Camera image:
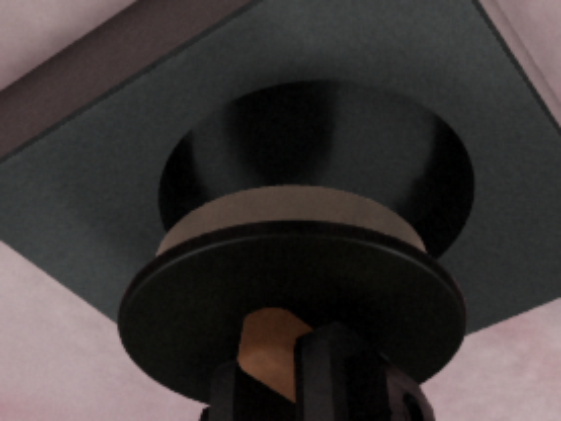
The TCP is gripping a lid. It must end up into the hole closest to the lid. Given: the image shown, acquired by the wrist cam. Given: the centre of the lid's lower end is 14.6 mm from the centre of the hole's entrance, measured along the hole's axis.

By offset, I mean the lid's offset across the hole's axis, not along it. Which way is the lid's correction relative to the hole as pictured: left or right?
Right
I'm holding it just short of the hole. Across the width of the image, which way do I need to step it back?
To the right.
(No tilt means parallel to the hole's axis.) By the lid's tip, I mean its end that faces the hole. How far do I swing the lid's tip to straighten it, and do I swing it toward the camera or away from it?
5.0°, away from the camera
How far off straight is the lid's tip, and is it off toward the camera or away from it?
5.0°, toward the camera
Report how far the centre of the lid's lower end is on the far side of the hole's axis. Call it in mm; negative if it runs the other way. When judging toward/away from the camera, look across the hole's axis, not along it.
1.5
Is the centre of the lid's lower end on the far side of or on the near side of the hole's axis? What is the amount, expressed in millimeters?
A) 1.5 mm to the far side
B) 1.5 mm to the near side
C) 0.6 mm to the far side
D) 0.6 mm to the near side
A
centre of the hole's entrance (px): (316, 205)
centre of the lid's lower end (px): (291, 270)
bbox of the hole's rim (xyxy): [159, 80, 474, 303]
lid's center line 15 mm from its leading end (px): (292, 345)
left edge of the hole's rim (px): (160, 215)
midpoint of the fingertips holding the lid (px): (308, 405)
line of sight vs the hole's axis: 45.9°
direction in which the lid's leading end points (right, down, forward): [0.00, -0.70, 0.71]
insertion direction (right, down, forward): [-0.02, -0.63, 0.77]
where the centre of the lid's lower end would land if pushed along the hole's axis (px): (288, 212)
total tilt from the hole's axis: 5.3°
